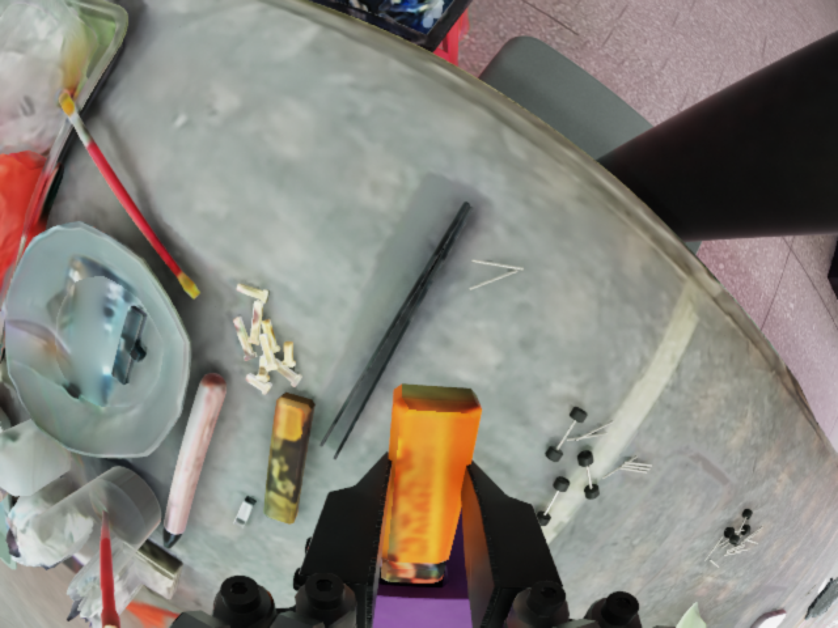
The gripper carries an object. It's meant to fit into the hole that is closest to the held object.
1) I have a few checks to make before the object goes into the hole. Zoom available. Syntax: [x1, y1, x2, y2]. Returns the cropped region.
[310, 348, 590, 628]
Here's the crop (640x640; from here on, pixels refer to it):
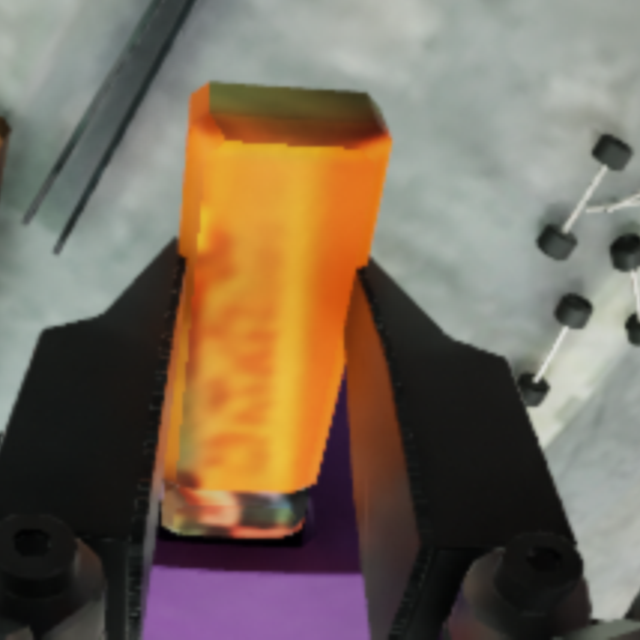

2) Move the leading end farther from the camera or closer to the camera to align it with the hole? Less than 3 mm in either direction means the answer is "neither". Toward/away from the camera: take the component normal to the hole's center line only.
neither

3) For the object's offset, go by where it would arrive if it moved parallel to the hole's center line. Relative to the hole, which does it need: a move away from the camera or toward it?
away

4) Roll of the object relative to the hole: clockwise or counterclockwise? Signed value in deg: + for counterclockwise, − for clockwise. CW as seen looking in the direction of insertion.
2

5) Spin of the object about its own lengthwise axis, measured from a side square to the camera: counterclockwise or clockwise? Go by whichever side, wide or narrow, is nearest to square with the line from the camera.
Counterclockwise

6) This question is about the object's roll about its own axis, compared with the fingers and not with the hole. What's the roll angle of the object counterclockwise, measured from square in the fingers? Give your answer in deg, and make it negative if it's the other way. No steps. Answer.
4

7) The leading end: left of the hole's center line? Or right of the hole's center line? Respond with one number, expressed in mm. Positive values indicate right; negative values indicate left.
0

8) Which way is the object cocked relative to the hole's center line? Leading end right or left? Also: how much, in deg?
1° left

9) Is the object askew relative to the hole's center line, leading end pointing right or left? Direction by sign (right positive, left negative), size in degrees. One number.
-1

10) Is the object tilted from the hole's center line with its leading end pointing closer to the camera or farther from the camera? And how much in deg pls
10° farther

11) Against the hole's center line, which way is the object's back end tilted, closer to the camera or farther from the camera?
Closer

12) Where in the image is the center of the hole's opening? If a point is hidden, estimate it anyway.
[231, 515]

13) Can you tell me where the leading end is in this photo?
[229, 518]

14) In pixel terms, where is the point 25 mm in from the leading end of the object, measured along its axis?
[244, 428]

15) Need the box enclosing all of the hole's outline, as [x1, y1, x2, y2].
[146, 482, 315, 547]

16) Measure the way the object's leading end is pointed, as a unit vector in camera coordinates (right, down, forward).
[-0.10, 0.96, 0.27]

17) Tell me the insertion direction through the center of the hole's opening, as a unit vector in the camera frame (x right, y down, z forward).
[-0.09, 0.99, 0.11]

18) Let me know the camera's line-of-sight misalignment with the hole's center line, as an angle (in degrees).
45

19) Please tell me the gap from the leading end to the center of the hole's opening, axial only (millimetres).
2

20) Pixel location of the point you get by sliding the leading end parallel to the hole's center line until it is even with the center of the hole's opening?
[229, 524]
